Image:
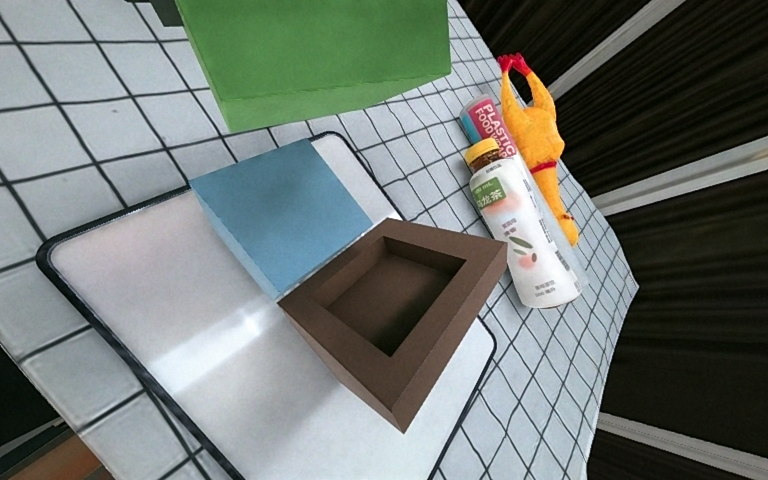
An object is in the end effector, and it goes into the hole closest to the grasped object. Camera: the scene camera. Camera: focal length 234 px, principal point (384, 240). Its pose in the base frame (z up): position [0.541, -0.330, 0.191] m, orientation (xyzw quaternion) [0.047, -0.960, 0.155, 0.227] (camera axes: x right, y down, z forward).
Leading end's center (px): (324, 109)
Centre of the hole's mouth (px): (385, 278)
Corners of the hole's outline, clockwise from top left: (308, 296), (382, 235), (467, 259), (390, 357)
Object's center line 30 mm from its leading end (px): (297, 13)
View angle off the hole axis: 48.8 degrees
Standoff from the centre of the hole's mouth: 100 mm
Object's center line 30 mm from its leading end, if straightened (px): (290, 10)
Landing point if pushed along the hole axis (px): (385, 283)
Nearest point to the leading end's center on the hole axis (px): (326, 108)
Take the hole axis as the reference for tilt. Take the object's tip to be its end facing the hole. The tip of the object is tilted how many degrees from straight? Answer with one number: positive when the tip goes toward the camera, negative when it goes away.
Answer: +6.7°
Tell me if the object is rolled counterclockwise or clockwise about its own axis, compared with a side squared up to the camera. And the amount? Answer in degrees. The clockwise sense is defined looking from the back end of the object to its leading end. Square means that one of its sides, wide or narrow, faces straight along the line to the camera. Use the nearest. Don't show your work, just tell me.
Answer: Counterclockwise, 19.7 degrees
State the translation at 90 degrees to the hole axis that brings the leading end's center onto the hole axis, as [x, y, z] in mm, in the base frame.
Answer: [-1.0, -3.2, -2.4]
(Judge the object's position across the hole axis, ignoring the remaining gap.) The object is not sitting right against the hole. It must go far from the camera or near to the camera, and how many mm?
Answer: Far from the camera, by 4 mm.
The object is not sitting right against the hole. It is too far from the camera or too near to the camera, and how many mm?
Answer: Too near to the camera, by 4 mm.
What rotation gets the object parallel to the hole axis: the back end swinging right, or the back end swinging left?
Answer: Left
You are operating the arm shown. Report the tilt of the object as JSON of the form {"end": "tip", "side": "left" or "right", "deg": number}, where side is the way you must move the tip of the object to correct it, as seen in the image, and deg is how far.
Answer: {"end": "tip", "side": "right", "deg": 4.3}
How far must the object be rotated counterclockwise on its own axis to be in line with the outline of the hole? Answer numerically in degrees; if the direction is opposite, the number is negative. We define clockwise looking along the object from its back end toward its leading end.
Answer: 14.7
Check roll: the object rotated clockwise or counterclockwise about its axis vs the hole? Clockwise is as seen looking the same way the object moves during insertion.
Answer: Clockwise
